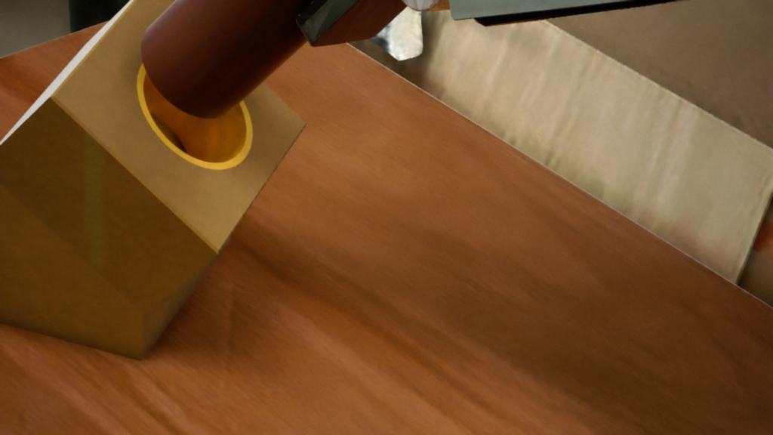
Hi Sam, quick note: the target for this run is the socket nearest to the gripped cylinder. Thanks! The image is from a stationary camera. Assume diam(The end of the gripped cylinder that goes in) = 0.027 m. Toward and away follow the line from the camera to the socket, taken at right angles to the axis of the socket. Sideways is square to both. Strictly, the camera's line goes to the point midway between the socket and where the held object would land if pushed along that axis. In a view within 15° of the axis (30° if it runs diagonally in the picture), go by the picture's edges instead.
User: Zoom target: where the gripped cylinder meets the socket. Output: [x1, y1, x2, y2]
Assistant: [50, 0, 290, 240]
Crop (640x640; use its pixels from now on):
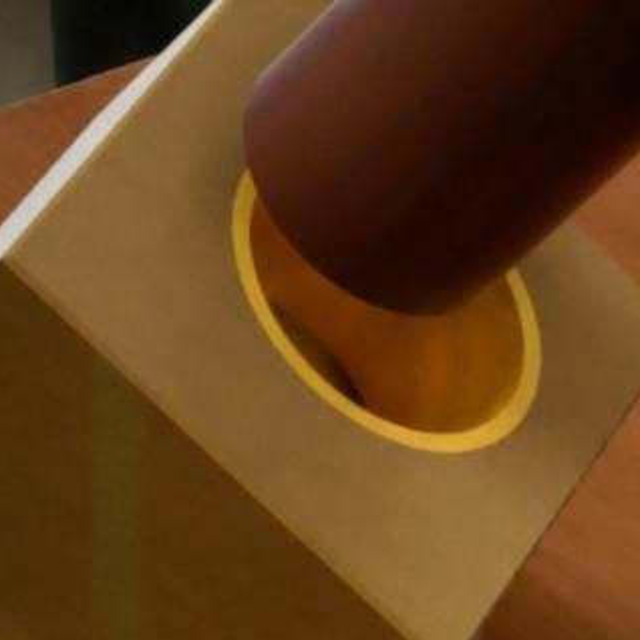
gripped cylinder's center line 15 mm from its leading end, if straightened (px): (473, 91)
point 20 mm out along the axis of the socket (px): (521, 170)
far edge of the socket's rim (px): (466, 218)
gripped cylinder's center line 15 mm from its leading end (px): (471, 92)
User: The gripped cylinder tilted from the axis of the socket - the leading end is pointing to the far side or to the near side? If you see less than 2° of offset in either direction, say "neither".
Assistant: neither
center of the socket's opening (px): (388, 289)
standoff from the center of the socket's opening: 6.7 mm
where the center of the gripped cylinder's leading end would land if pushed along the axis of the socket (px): (330, 223)
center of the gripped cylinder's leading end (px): (374, 183)
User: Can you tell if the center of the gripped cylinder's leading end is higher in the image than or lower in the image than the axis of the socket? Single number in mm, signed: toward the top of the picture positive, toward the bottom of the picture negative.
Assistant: 7.7
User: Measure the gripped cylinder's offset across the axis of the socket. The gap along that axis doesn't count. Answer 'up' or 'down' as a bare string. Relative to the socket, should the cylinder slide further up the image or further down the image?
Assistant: down
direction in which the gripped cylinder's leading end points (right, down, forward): [-0.61, 0.48, 0.64]
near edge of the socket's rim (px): (308, 364)
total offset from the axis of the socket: 7.7 mm
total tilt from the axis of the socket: 1°
